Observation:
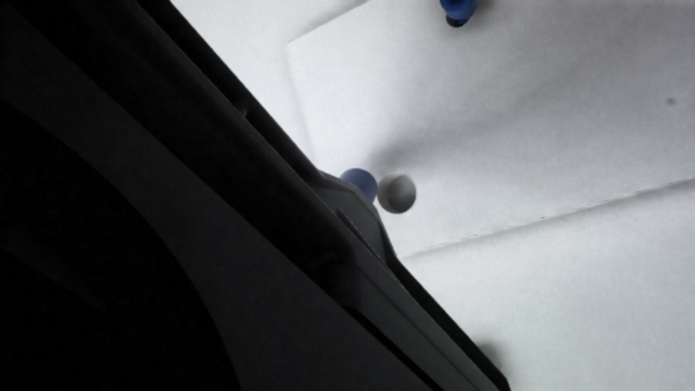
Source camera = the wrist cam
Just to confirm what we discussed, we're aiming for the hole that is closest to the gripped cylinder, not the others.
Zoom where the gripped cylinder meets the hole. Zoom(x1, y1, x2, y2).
zoom(280, 120, 440, 280)
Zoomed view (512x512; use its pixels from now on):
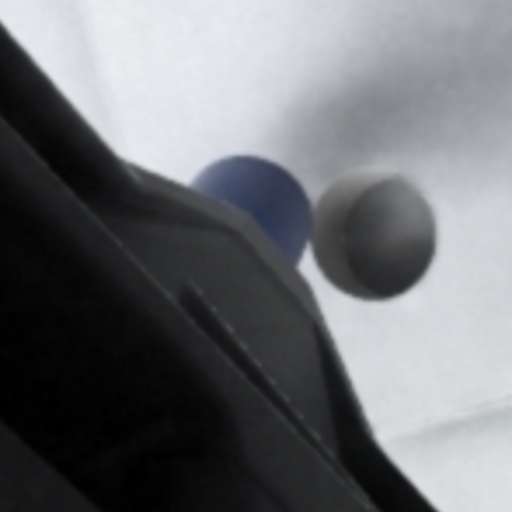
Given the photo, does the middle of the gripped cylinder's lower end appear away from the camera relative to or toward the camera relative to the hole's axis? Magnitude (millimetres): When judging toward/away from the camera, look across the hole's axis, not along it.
away, 11.2 mm
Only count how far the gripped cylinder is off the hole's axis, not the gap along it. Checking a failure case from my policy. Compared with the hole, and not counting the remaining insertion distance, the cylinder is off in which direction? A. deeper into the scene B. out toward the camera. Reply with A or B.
A
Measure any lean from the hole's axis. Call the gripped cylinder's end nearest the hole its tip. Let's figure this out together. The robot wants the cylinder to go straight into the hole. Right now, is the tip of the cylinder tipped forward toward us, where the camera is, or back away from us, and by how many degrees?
Back away from us, 13 degrees.
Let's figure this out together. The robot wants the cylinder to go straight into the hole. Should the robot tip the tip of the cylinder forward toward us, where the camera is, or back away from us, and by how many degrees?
Forward toward us, 13 degrees.
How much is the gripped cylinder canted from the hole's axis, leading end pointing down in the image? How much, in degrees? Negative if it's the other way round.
-18
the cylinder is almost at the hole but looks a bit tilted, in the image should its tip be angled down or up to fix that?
its tip should be angled down.
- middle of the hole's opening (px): (371, 234)
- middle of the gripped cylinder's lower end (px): (246, 216)
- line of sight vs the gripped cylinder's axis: 20°
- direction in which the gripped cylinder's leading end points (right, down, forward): [0.20, -0.30, 0.93]
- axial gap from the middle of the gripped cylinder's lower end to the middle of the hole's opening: 14.6 mm
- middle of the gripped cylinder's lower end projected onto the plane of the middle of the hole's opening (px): (289, 220)
